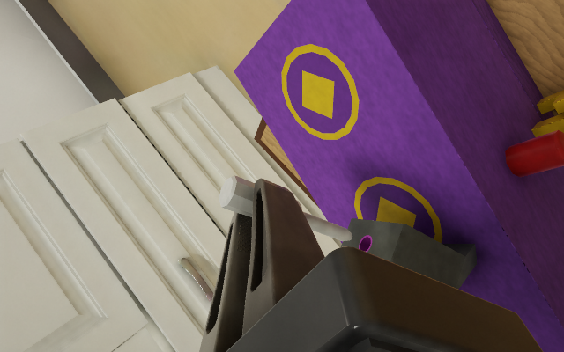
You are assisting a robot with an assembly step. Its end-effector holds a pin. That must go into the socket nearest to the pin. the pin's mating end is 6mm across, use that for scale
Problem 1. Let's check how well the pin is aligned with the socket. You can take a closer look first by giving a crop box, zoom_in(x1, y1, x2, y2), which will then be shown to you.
zoom_in(280, 170, 410, 300)
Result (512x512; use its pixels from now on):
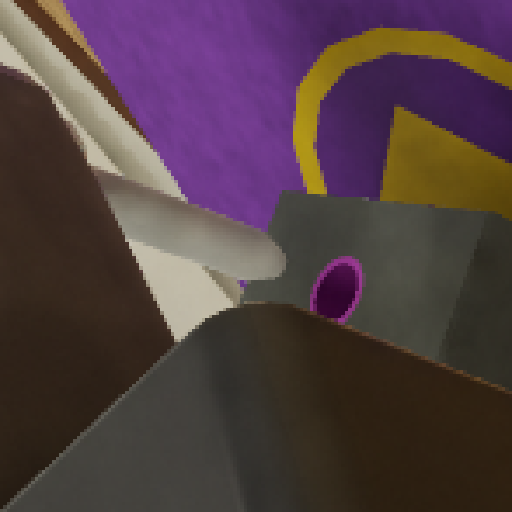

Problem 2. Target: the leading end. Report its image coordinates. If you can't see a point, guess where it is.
(277, 264)

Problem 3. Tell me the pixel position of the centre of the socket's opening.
(336, 292)

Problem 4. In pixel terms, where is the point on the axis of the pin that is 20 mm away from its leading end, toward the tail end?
(139, 213)

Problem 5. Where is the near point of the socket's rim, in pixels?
(353, 301)

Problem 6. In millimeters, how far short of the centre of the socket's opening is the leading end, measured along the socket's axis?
14 mm

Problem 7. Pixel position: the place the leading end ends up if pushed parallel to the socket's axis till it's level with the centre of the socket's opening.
(369, 309)

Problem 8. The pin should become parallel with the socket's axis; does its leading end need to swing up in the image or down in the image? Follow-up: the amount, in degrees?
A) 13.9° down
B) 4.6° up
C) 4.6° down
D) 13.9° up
C

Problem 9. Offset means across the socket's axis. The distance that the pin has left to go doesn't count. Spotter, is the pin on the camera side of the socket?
Yes

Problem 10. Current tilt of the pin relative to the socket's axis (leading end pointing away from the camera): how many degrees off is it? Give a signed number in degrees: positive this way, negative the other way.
6.7

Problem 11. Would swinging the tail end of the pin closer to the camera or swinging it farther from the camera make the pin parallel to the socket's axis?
farther
